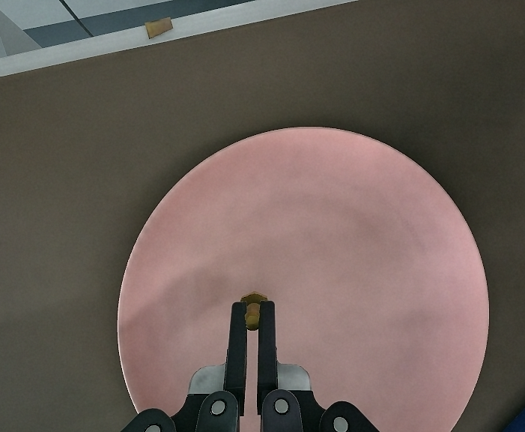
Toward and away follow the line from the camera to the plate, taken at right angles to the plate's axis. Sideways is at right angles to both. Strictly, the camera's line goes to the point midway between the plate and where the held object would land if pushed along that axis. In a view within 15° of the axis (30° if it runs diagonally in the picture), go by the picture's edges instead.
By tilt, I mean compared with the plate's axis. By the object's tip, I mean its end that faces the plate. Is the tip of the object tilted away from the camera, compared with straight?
Yes

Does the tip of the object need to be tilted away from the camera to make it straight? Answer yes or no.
no

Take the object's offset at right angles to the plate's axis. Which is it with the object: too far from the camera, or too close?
Too close to the camera, 20.2 mm.

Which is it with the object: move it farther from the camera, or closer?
Move it farther from the camera, 20.2 mm.

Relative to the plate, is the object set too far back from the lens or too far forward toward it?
Too far forward toward the lens, 20.2 mm.

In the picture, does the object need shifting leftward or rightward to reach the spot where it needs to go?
It needs shifting rightward.
